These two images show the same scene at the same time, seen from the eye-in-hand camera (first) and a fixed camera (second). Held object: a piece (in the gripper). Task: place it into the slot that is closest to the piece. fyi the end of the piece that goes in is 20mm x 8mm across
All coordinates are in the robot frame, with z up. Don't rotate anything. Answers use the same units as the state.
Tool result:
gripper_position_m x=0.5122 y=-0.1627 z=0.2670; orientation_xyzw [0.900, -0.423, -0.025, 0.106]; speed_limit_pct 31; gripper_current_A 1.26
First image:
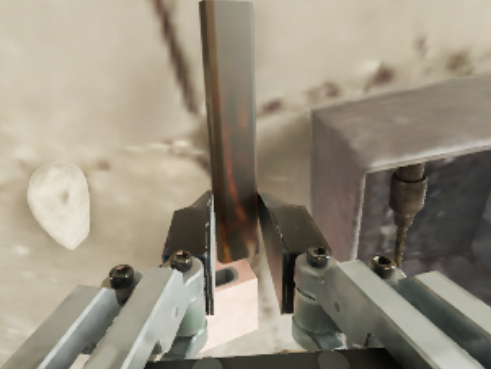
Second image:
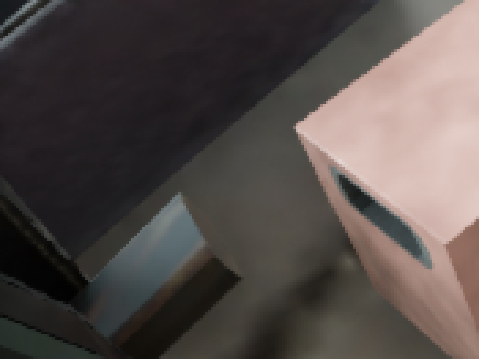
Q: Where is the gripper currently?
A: x=0.5122 y=-0.1627 z=0.2670
